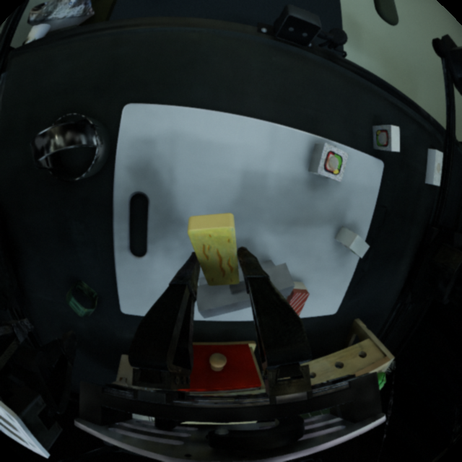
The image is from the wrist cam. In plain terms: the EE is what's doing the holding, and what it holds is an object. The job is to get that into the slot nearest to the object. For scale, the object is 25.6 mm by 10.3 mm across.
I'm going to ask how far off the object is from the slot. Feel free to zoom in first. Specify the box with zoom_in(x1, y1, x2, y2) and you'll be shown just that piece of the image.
zoom_in(160, 200, 290, 330)
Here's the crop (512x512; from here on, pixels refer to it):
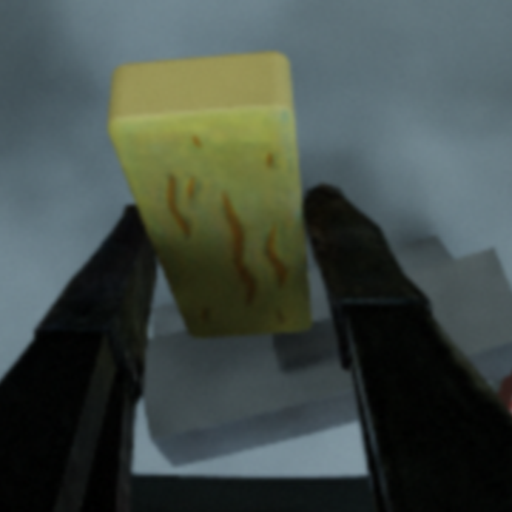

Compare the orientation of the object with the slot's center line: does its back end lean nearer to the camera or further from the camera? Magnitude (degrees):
further, 0.7°

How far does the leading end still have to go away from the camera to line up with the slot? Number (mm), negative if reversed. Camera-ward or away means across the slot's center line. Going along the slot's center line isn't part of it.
4.1

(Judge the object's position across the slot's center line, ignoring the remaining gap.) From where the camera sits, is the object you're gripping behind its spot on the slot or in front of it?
In front

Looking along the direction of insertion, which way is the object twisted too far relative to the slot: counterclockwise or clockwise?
clockwise

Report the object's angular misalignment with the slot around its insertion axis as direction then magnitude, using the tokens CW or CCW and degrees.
CW 11.2

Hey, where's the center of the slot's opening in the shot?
(327, 339)

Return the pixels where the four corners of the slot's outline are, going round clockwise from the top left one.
(270, 333), (372, 306), (385, 345), (280, 373)

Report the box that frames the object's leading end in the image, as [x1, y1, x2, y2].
[191, 287, 311, 339]

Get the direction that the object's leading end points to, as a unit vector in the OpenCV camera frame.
[0.07, 0.60, 0.80]

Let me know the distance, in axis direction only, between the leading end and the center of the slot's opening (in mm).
32.1 mm

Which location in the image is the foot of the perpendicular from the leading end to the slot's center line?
(324, 284)

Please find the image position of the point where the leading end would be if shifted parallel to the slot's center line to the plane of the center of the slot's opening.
(263, 364)
